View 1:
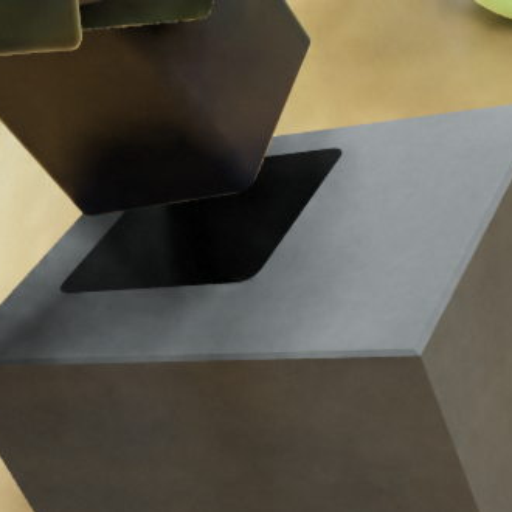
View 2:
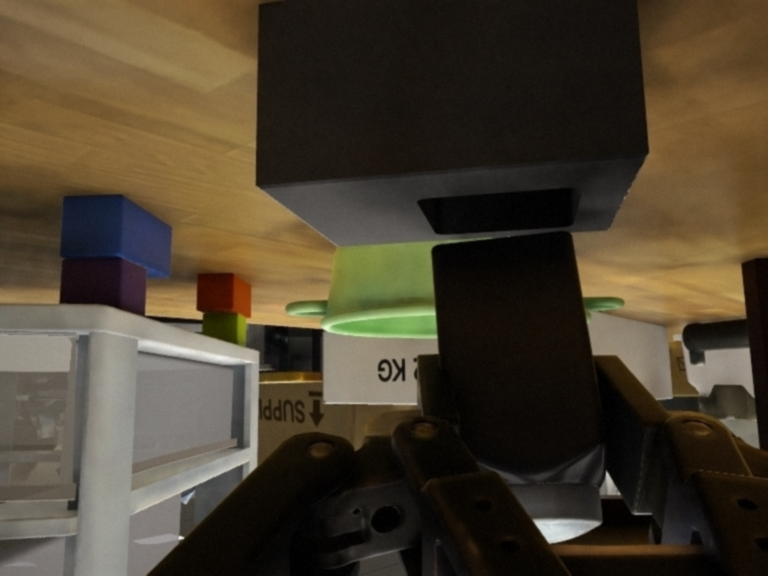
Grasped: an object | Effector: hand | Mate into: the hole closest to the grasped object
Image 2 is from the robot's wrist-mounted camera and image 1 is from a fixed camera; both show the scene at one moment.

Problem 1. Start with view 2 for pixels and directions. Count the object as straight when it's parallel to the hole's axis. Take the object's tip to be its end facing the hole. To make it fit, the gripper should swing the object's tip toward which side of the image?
Right
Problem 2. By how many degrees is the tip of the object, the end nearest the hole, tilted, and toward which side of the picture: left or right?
2.6° to the left
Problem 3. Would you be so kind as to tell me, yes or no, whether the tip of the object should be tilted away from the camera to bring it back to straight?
No
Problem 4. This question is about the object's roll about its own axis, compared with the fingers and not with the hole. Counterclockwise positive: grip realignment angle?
-11.4°
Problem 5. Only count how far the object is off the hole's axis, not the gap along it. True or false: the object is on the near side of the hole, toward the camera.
False
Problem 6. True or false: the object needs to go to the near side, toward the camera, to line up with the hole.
True
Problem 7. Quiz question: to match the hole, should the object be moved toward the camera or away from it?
Toward it
